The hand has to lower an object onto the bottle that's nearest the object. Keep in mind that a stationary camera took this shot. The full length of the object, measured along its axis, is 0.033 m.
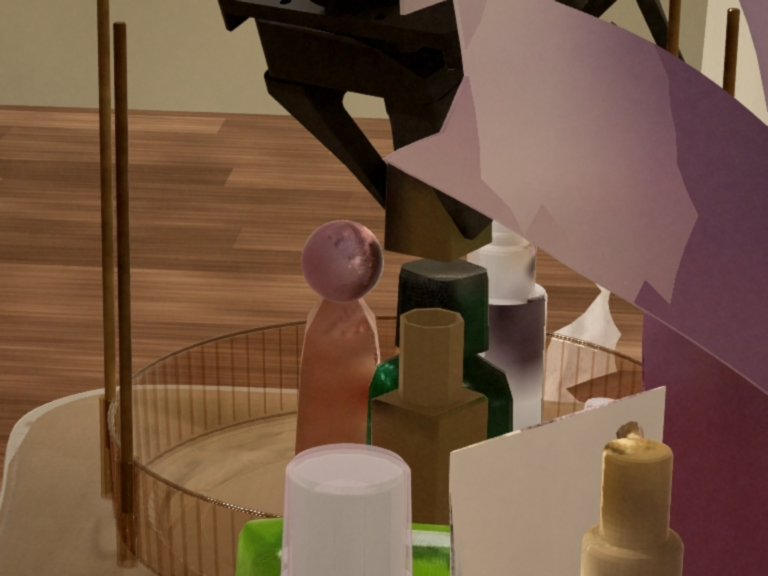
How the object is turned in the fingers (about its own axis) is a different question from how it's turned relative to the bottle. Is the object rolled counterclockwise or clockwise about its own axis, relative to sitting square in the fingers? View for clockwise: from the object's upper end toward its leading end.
Counterclockwise

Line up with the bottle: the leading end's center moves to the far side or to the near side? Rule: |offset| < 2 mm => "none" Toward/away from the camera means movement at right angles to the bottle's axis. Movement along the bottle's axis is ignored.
Far side

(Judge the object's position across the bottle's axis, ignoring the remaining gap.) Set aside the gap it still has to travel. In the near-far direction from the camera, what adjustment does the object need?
Move it farther from the camera.
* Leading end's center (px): (438, 245)
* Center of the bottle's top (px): (432, 318)
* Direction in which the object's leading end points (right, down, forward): [-0.01, 0.95, 0.32]
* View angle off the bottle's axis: 71°
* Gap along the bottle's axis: 29.4 mm
